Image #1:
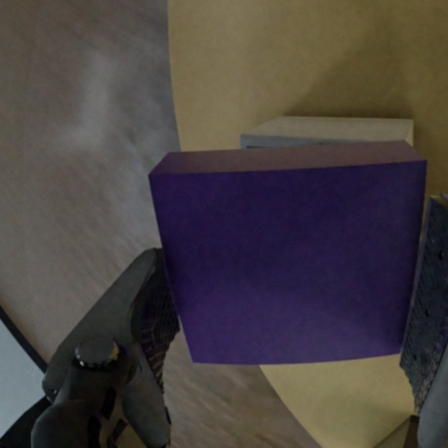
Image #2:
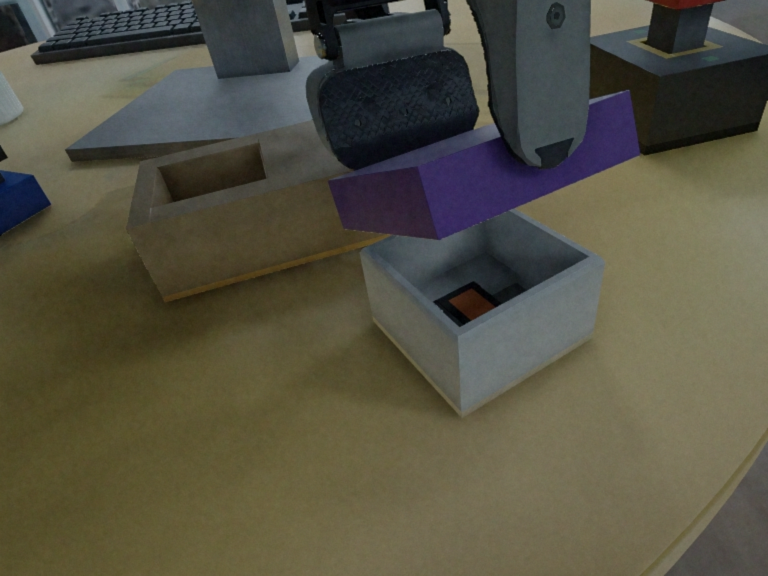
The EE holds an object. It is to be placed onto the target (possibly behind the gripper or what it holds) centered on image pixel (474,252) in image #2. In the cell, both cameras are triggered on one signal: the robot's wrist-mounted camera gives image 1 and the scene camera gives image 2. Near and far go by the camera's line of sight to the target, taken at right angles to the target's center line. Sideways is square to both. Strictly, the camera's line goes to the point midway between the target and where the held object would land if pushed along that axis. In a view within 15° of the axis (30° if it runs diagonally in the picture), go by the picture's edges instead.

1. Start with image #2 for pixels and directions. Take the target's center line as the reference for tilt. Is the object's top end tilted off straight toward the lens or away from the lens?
Away from the lens, 21 degrees.
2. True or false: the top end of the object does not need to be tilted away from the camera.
True
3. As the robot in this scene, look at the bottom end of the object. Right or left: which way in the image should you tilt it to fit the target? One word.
left
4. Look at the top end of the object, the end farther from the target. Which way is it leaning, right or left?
Left
